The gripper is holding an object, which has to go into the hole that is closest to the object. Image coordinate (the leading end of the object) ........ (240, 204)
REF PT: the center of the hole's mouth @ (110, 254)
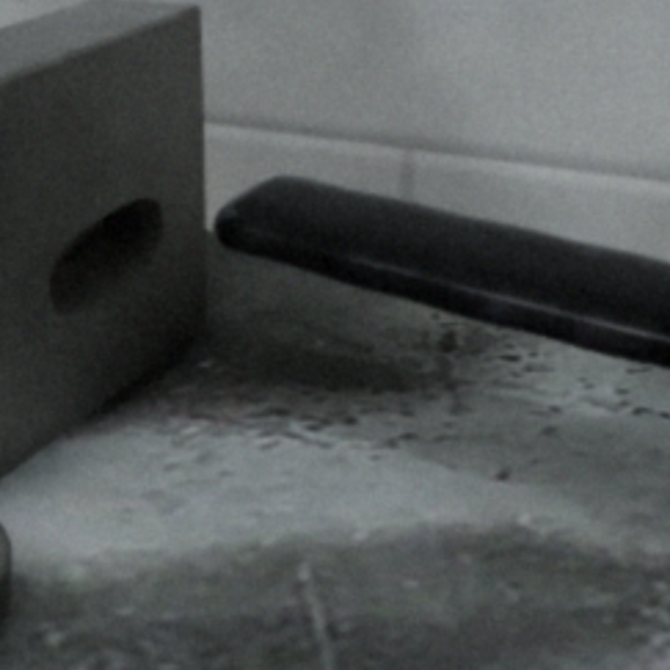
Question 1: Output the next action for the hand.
Tilt the object's back end 3° up in the image and 3° toward the camera, pivoting on its leading end. Move the object 10.1 mm down in the image and 5.0 mm toward the camera. Then guide it straight in.

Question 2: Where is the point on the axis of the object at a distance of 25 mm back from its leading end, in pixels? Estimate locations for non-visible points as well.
(419, 250)

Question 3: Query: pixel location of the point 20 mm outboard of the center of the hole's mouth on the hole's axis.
(241, 285)

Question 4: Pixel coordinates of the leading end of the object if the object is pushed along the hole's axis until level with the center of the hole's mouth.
(145, 185)

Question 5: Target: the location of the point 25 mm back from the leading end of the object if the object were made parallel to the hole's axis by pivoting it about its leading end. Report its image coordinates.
(419, 238)

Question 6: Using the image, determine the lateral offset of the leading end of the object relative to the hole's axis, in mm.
11.3
